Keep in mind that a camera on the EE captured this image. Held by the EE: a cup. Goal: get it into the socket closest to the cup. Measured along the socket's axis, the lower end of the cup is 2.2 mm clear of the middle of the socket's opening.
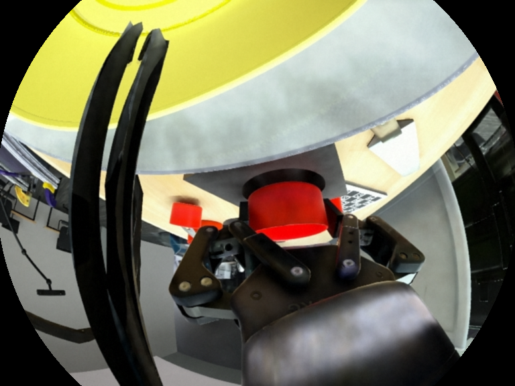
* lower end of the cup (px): (284, 197)
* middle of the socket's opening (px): (283, 191)
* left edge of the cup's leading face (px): (249, 201)
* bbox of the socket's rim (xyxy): [241, 168, 325, 205]
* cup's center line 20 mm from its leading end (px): (286, 217)
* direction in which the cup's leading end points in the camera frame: [-0.05, -0.91, 0.41]
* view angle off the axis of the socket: 65 deg
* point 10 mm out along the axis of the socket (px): (285, 201)
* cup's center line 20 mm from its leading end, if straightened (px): (286, 217)
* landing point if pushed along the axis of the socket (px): (284, 195)
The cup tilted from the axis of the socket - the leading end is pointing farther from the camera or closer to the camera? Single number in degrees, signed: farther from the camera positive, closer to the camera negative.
-1
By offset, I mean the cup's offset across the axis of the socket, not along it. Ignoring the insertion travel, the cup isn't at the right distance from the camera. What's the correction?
Bring it closer to the camera.
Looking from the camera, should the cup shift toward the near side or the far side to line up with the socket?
Near side
